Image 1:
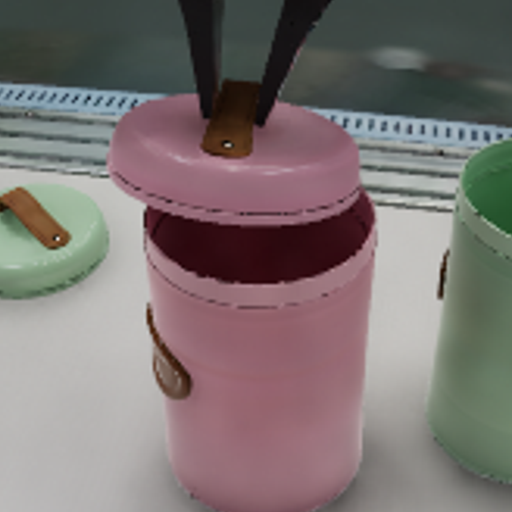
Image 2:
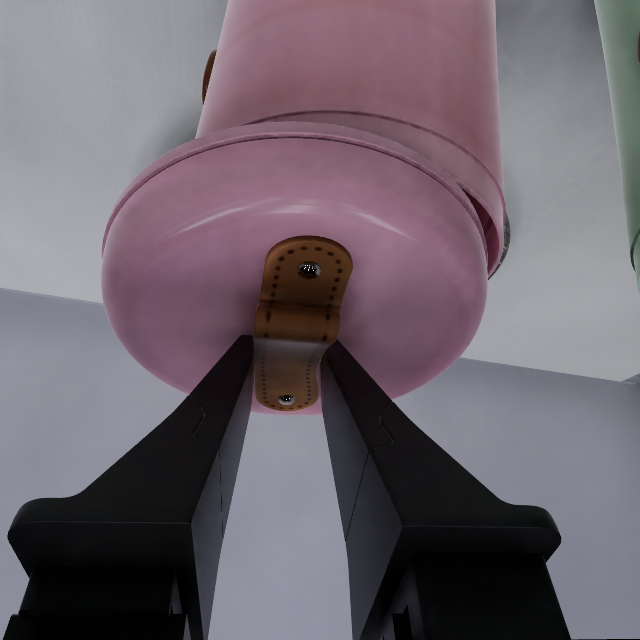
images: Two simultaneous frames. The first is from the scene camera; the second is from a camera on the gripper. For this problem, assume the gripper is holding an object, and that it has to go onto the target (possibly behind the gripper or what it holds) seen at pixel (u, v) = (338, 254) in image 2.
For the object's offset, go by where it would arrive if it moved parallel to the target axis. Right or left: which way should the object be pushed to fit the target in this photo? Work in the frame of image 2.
It should be pushed to the right.

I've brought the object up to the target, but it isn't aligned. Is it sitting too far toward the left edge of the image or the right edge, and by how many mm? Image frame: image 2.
The left edge, 12.2 mm

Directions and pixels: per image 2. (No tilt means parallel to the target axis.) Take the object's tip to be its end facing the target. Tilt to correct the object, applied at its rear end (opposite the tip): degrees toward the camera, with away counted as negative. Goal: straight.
-13°

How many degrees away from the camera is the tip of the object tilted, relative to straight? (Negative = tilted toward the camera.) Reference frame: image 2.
13°

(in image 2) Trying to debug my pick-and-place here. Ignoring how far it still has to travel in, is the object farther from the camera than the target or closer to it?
Closer

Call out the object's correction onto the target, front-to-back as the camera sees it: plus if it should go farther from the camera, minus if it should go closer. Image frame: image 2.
+7.4 mm

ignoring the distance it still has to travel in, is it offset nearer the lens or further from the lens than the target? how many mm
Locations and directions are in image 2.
nearer the lens, 7.4 mm

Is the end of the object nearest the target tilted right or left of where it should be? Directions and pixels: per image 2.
left

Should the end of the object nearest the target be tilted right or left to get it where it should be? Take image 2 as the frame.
right

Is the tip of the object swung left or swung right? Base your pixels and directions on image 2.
It's swung left.
